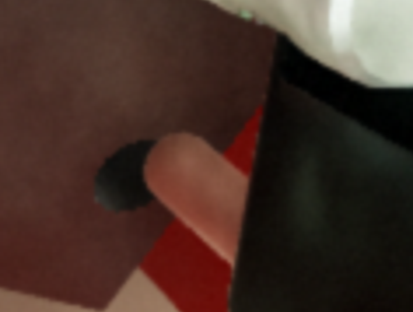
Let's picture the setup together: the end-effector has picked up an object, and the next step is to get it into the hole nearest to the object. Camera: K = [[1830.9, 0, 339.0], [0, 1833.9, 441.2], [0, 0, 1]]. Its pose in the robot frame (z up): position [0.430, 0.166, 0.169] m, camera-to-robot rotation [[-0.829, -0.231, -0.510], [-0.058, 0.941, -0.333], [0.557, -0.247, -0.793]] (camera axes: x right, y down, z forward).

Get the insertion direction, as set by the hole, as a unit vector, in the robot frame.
[0.31, -0.81, -0.50]
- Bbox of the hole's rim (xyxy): [92, 139, 177, 211]
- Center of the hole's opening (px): (135,176)
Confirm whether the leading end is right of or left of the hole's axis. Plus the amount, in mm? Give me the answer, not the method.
Right, 3 mm
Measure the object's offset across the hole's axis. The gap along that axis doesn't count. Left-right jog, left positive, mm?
3 mm
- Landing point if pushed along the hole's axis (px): (152,138)
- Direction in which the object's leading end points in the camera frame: [-0.63, -0.59, 0.51]
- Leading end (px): (164,155)
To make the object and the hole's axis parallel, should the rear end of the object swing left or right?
Left
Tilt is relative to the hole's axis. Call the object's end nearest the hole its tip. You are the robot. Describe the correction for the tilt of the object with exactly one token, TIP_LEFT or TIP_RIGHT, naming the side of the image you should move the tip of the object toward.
TIP_RIGHT
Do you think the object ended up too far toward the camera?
Yes
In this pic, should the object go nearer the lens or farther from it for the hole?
Farther
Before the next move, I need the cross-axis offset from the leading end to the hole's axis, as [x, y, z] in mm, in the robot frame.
[-0.4, 2.0, -3.4]
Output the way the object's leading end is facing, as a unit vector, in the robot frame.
[0.40, -0.69, -0.61]
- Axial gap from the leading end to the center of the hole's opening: 2 mm
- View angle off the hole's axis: 49 degrees
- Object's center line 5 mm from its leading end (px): (200,187)
